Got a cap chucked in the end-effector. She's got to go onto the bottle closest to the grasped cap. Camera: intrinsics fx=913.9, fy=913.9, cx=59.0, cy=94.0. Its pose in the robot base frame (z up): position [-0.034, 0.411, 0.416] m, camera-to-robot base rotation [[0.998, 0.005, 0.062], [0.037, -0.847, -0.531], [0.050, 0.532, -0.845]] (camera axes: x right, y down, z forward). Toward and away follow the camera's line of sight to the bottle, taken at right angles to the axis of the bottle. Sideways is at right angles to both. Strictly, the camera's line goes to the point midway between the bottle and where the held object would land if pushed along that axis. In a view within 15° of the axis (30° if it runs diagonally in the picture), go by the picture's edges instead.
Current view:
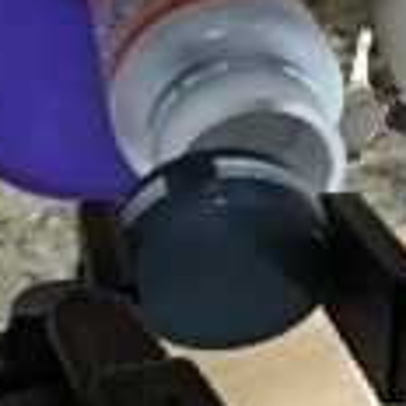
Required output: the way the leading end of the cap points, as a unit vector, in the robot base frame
[0.01, 0.05, -1.00]
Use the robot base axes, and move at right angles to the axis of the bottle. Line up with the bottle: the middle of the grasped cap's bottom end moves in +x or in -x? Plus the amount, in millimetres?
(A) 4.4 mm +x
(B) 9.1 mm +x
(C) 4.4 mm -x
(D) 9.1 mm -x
B
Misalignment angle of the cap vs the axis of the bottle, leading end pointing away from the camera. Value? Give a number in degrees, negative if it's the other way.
-2
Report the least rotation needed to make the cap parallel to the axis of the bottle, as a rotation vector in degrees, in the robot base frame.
[-3, 1, 0]
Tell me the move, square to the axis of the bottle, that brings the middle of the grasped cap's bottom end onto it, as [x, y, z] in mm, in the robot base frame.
[9.1, 4.1, 0.0]
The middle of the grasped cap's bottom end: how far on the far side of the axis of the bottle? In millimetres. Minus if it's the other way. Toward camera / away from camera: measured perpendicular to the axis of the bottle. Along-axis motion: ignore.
0.4
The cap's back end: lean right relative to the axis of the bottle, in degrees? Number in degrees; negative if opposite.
-2
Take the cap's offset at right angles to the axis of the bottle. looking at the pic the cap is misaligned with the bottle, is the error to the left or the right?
to the left
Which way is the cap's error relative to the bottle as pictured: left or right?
Left
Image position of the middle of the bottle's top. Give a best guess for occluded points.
[253, 176]
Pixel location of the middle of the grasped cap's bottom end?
[214, 227]
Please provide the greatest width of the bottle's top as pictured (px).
189
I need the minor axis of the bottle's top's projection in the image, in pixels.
143
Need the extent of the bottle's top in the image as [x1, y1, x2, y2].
[159, 97, 346, 247]
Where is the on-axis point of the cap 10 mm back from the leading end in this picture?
[224, 266]
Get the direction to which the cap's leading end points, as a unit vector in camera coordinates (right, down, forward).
[-0.04, -0.57, 0.82]
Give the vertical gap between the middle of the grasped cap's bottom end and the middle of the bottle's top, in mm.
10.1
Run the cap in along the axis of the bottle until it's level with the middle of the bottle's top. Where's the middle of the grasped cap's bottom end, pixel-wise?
[204, 193]
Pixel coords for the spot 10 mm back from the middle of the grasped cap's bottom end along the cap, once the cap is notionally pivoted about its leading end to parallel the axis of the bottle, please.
[225, 264]
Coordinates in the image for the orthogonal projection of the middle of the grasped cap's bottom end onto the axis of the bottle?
[265, 210]
